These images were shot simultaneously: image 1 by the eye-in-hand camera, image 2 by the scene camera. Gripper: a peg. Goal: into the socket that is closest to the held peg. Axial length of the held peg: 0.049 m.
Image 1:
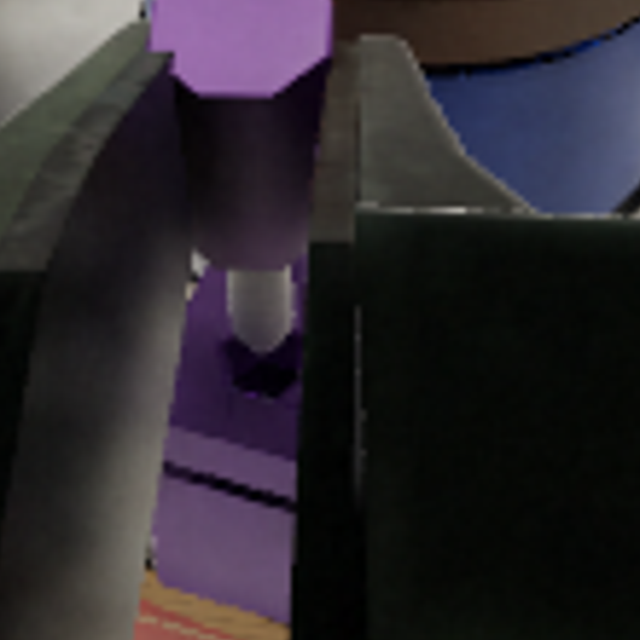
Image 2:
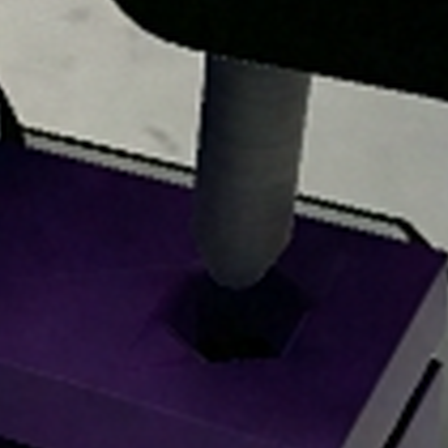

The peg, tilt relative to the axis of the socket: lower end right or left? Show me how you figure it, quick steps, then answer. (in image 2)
Lower end at (235, 273)
10 mm back along its center line: (248, 156)
If it were straight, that would be at (234, 154)
The difference has a component of 13.9 px right
At about 17.52 px/mm, that's 13.9 / 17.52 = 0.8 mm
Its rear end leans asin(0.8 / 10) = 5° that way, so its lower end points left
=> Left

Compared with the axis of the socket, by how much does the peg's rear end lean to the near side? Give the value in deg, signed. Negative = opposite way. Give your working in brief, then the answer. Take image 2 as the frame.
Lower end at (235, 273)
10 mm back along its center line: (248, 156)
If it were straight, that would be at (234, 154)
The difference has a component of 1.7 px to the near side
At about 11.01 px/mm, that's 1.7 / 11.01 = 0.2 mm
Its rear end leans asin(0.2 / 10) = 1° that way, so its lower end points to the far side
=> 1
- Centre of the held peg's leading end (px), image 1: (263, 339)
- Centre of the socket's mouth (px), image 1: (266, 358)
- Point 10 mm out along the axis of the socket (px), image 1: (263, 300)
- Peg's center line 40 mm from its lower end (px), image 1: (245, 94)
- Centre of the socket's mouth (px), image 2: (236, 309)
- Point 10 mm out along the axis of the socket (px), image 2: (235, 192)
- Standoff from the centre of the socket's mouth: 3.3 mm
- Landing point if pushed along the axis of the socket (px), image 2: (235, 310)
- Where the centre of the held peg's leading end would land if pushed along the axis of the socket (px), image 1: (264, 358)

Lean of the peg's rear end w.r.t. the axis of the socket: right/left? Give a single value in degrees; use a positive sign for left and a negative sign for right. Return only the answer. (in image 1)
1
